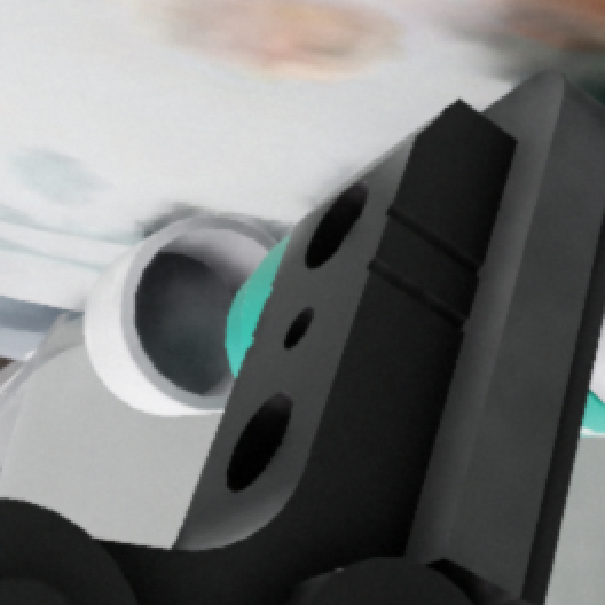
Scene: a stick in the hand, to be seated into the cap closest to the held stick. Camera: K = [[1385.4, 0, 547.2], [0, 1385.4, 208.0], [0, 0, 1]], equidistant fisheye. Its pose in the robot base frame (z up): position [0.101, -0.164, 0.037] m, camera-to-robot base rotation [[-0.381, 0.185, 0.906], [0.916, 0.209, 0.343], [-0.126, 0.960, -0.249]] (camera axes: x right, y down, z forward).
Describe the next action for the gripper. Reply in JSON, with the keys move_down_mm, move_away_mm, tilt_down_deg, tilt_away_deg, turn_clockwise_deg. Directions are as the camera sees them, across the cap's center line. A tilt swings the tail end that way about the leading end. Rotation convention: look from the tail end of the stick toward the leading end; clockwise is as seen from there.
{"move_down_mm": -5.8, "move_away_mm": -4.9, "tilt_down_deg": -1, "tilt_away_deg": -5, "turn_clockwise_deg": 0}
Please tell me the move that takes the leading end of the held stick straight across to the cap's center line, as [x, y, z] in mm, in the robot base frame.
[-0.9, -6.8, -3.1]
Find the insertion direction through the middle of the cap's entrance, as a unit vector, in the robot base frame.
[0.99, -0.13, 0.00]
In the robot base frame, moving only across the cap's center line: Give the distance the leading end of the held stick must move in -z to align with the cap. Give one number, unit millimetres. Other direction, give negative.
3.1
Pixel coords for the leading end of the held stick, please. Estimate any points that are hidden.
[304, 340]
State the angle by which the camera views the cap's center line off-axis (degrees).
17
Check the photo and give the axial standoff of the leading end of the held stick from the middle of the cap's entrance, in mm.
14.4
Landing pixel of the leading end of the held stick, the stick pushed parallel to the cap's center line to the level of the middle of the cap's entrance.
[264, 348]
